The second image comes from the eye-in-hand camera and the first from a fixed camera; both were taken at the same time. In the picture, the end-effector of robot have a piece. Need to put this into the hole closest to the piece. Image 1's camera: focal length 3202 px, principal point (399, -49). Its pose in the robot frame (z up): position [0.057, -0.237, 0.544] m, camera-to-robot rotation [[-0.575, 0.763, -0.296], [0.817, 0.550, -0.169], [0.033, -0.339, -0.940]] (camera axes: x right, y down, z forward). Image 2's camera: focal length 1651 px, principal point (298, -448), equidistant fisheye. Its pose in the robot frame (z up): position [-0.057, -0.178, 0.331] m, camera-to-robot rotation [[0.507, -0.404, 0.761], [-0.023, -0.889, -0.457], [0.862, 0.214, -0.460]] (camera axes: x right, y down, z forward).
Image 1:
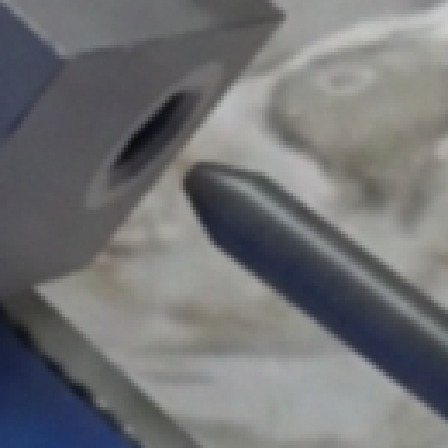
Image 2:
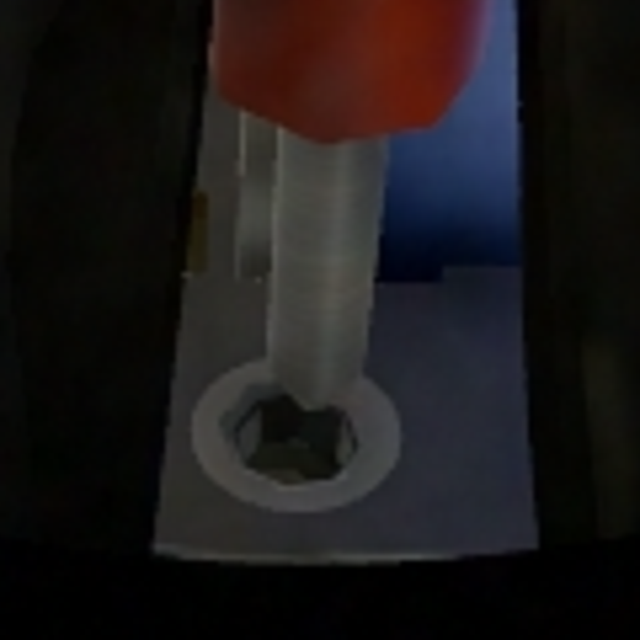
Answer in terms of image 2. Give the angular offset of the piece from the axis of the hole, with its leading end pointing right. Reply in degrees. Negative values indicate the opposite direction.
0.0
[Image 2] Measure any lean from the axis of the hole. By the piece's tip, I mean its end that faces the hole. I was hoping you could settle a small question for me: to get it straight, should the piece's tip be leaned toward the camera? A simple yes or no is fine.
Yes
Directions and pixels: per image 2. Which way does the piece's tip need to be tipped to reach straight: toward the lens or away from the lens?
Toward the lens, by 5.9°.
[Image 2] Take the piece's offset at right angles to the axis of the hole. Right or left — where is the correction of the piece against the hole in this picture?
Left
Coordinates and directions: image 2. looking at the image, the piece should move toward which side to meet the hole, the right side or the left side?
the left side
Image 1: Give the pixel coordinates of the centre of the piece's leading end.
(190, 172)
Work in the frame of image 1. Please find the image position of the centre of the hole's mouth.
(153, 135)
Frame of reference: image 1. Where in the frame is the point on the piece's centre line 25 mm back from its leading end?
(435, 357)
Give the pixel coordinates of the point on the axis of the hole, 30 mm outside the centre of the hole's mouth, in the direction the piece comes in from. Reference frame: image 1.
(423, 384)
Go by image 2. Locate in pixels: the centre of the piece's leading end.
(312, 396)
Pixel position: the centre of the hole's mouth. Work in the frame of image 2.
(296, 431)
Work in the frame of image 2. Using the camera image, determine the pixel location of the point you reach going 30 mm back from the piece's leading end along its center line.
(334, 128)
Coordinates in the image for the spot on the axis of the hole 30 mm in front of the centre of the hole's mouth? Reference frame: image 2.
(317, 146)
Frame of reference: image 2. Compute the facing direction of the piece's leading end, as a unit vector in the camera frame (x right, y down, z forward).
[-0.04, 0.90, 0.44]
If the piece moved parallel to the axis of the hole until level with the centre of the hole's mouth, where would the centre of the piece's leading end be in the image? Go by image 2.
(309, 433)
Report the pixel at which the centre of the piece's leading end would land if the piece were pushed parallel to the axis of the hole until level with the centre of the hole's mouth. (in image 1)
(150, 135)
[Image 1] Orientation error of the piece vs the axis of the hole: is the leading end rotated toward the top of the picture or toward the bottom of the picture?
down
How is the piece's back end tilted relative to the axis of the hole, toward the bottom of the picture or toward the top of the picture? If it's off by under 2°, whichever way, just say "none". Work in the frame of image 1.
up
